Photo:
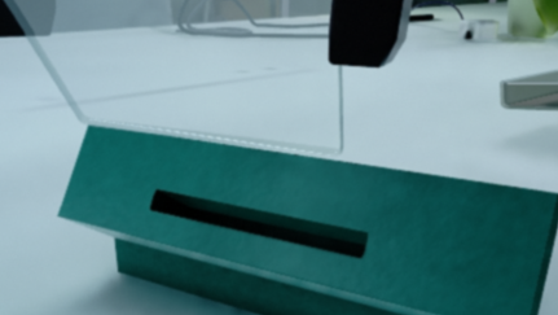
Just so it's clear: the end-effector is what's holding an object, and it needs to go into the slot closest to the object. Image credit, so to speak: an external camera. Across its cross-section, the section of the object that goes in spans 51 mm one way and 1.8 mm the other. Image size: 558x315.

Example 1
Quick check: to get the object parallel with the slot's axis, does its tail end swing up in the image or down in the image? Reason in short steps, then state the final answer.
Leading end at [204, 137]
20 mm back along its center line: [176, 57]
If it were straight, that would be at [142, 87]
The difference has a component of 26.7 px up in the image
At about 5.82 px/mm, that's 26.7 / 5.82 = 4.6 mm
Its tail end leans asin(4.6 / 20) = 13° that way, so its leading end points down in the image
=> down
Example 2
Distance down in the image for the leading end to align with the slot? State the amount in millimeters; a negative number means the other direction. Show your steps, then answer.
Leading end at [204, 137], slot at [248, 220]
Gap along the axis ≈ 28.0 mm
Pushed straight in, it lands at [262, 184]
Its miss has a component of 33.9 px up in the image
Scale that way ≈ 4.23 px/mm
Offset = 33.9 / 4.23 = 8.0 mm
=> 8.0
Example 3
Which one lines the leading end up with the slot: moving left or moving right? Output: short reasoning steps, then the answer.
Leading end at [204, 137], slot at [248, 220]
Gap along the axis ≈ 28.0 mm
Pushed straight in, it lands at [262, 184]
Its miss has a component of 15.1 px right
Scale that way ≈ 4.13 px/mm
Offset = 15.1 / 4.13 = 3.7 mm
=> left
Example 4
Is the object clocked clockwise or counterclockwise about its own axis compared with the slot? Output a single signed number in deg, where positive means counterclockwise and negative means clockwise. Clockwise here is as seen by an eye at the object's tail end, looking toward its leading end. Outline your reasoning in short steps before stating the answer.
Across its leading end, its midline runs from [83, 122] to [342, 154]
Matched to the slot, that would run from [89, 110] to [338, 168]
So it's rolled about 7° counterclockwise
=> 7
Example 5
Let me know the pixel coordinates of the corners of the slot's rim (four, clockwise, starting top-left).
[155, 188], [369, 232], [362, 258], [149, 209]
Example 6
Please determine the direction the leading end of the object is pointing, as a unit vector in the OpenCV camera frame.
[0.18, 0.47, 0.86]
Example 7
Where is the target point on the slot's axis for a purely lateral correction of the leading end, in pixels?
[186, 181]
